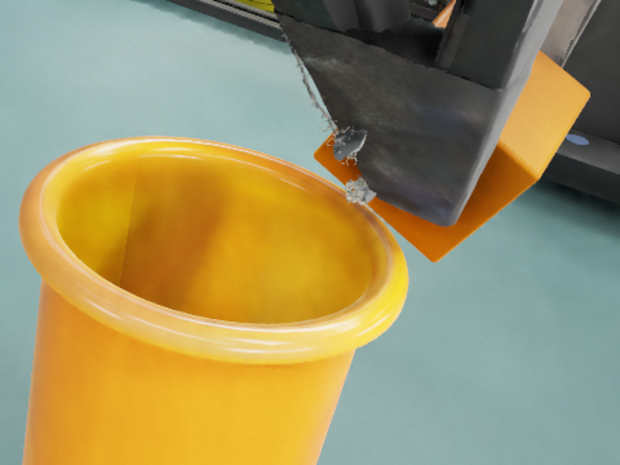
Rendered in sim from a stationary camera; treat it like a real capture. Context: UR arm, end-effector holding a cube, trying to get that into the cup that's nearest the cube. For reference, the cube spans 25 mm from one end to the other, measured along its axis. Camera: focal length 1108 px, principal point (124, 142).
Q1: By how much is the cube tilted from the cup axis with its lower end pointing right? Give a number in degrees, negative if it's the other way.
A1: -20
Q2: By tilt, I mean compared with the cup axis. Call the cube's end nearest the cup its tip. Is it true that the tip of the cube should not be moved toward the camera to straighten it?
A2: No
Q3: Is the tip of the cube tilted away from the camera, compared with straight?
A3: Yes
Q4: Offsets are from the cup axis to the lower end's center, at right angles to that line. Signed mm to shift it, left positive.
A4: 26.0 mm
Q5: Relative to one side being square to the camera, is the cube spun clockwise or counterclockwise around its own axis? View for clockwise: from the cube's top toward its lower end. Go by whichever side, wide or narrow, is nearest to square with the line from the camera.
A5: Counterclockwise
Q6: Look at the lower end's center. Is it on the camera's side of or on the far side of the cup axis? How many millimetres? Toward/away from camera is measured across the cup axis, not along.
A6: Far side, 17.6 mm
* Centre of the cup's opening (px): (215, 220)
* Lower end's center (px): (403, 169)
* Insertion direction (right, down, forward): [-0.15, 0.88, 0.44]
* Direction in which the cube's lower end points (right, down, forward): [-0.37, 0.55, 0.75]
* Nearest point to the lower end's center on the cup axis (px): (225, 174)
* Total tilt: 29 deg
